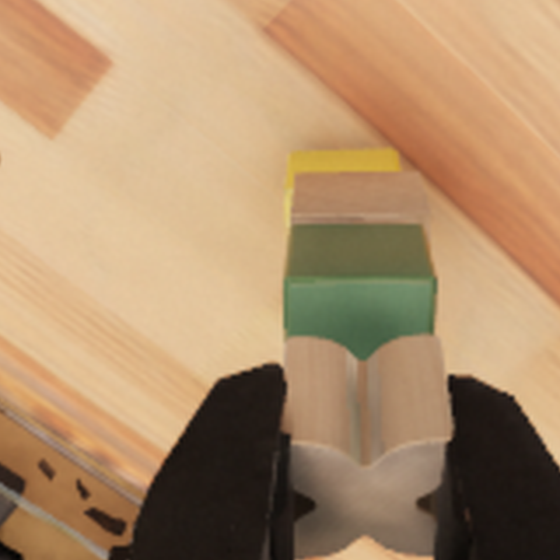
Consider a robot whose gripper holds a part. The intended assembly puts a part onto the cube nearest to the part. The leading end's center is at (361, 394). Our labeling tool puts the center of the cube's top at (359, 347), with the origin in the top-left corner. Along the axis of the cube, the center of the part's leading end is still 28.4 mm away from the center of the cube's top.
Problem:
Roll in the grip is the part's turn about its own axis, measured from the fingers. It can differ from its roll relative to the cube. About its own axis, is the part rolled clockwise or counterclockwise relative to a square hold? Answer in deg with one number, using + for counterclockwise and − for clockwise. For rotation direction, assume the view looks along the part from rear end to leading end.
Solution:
2

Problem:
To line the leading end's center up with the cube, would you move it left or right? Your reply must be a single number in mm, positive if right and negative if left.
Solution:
0

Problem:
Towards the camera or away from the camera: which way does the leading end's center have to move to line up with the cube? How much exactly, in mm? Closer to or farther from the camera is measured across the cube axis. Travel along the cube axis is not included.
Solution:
away, 7 mm

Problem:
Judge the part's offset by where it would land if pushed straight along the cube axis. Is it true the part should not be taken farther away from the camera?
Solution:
No

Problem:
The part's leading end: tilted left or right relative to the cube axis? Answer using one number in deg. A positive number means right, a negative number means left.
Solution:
1

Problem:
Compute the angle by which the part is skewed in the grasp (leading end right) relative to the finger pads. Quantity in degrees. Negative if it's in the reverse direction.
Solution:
-1

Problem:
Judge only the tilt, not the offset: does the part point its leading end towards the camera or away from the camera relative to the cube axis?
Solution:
towards

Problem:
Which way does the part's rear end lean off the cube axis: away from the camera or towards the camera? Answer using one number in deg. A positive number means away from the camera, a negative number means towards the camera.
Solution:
8

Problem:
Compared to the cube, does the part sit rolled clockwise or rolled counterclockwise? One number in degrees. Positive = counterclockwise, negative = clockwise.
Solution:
1
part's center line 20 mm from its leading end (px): (364, 482)
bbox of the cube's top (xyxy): [281, 277, 438, 412]
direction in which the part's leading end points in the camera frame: [-0.04, -0.68, 0.73]
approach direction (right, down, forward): [-0.06, -0.58, 0.82]
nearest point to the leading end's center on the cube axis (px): (364, 431)
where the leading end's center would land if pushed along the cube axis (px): (357, 313)
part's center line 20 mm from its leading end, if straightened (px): (366, 468)
